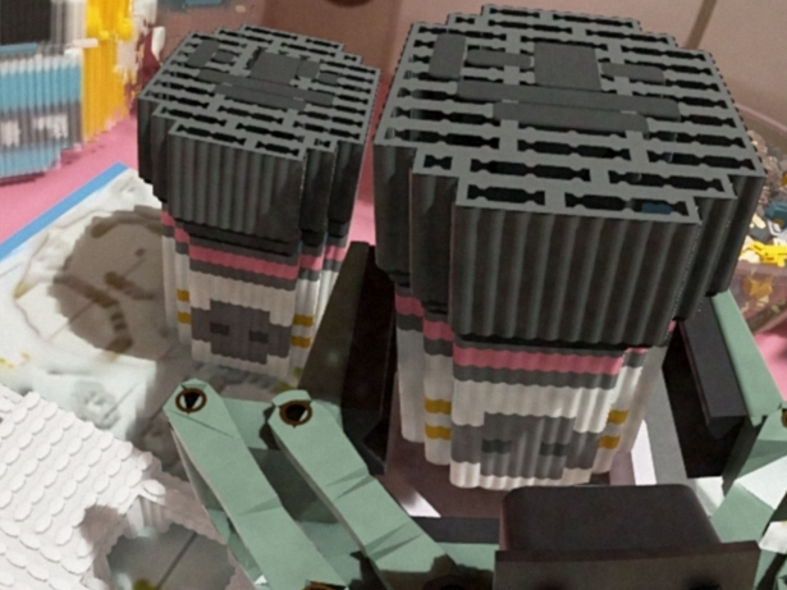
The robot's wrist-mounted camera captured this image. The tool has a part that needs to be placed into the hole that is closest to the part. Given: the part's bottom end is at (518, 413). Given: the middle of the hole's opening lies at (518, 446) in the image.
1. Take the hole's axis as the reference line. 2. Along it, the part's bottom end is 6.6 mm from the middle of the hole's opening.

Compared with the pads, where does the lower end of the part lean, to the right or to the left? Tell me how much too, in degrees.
left, 1°
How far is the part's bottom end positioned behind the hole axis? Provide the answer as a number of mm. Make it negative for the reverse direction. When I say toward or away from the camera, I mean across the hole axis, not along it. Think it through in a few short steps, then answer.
Lower end at (518, 413), hole at (518, 446)
Gap along the axis ≈ 6.6 mm
Pushed straight in, it lands at (512, 429)
Its miss has a component of 14.1 px away from the viewer
Scale that way ≈ 2.65 px/mm
Offset = 14.1 / 2.65 = 5.3 mm
So: +5.3
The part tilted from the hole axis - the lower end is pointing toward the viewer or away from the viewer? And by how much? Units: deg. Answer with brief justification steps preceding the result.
If it were straight, the part would be seen about 44° from end-on
It's seen about 39° from end-on
Its top leans 44 - 39 = 5° toward the viewer, so its lower end points away from the viewer
So: away, 5°
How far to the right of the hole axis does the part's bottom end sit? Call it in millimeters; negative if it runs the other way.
-3.0
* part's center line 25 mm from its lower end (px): (526, 351)
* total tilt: 9°
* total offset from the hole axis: 6.1 mm
